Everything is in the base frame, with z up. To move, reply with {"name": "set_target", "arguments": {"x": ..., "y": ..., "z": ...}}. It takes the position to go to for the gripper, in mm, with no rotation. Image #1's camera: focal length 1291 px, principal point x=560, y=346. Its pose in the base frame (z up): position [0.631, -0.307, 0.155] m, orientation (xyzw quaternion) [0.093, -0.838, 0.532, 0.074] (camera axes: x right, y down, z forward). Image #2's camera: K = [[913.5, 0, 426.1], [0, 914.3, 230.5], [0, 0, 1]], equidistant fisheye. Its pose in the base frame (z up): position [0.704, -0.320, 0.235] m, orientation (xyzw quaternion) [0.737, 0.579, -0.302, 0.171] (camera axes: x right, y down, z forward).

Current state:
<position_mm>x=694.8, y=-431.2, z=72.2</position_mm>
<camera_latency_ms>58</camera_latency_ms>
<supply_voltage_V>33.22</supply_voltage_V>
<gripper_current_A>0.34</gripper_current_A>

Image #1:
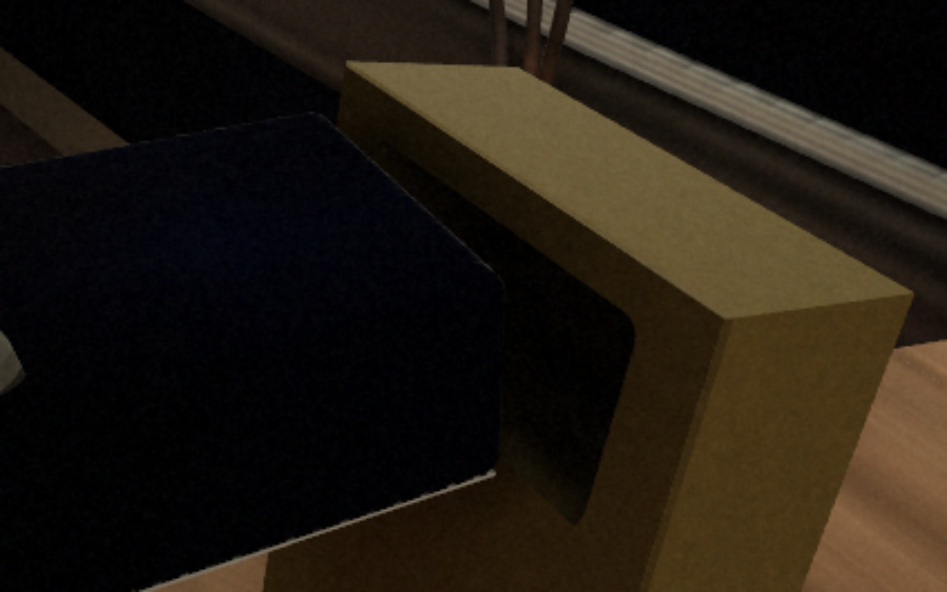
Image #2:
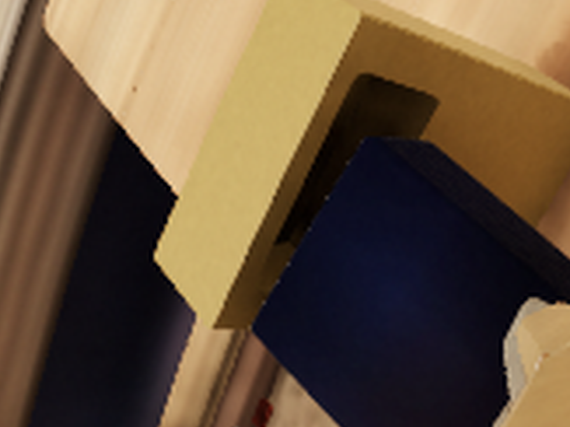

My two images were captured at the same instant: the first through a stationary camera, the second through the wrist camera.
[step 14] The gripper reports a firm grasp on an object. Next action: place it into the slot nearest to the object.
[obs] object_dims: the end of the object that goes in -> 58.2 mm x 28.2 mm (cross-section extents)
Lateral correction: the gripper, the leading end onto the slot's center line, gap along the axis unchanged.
{"name": "set_target", "arguments": {"x": 689.3, "y": -425.1, "z": 69.0}}
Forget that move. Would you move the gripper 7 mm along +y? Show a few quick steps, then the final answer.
Now at x=694.8, y=-431.2, z=72.2
Move by x=0.0, y=7.0, z=0.0
x: 694.8 + 0.0 = 694.8
y: -431.2 + 7.0 = -424.2
z: 72.2 + 0.0 = 72.2
So: {"name": "set_target", "arguments": {"x": 694.8, "y": -424.2, "z": 72.2}}
